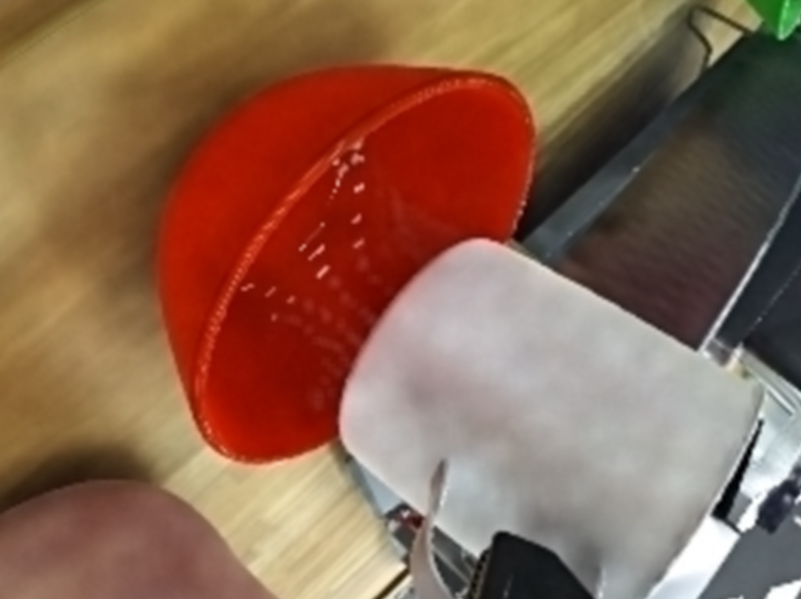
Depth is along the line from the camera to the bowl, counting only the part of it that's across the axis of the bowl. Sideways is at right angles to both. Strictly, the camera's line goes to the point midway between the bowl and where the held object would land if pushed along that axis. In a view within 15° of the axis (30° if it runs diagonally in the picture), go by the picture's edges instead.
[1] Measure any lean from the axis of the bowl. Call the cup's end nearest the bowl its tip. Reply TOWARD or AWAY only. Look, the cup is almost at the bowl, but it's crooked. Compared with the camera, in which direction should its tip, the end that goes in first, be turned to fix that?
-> TOWARD
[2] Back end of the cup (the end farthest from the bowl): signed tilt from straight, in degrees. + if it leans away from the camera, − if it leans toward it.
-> -3°
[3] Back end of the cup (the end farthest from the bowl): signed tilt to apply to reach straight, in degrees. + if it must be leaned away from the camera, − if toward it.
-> 3°
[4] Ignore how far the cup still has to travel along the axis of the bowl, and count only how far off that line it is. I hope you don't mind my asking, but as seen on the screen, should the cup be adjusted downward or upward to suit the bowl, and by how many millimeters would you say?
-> Upward, 6 mm
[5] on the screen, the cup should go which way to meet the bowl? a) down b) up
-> b
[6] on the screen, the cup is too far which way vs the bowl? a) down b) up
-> a
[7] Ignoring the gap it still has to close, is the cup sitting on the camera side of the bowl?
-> No
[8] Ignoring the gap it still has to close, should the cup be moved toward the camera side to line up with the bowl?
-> Yes
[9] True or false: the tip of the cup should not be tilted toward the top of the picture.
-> False
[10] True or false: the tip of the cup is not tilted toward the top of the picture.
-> True
